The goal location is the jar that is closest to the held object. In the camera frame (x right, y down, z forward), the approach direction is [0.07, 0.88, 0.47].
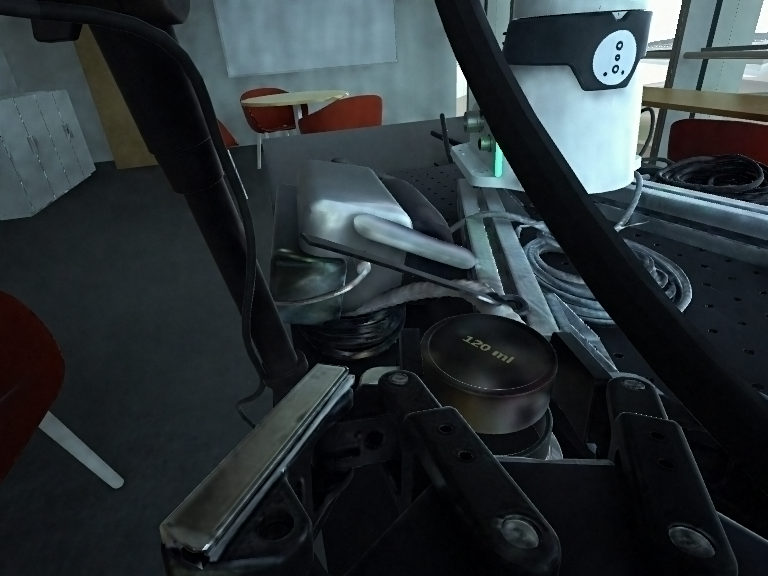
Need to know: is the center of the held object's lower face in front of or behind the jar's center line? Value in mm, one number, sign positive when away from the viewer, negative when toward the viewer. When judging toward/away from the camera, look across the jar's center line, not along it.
-2.8
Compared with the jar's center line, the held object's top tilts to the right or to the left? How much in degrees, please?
5 deg right
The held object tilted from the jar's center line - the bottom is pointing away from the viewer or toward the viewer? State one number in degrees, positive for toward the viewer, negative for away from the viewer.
1
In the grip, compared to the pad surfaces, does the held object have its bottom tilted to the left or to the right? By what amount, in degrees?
1 deg left
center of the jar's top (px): [491, 411]
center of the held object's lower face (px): [482, 384]
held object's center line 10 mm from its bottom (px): [485, 363]
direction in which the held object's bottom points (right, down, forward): [-0.01, 0.88, 0.47]
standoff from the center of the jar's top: 15.0 mm
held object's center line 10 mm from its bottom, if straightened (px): [483, 363]
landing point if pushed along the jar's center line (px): [481, 414]
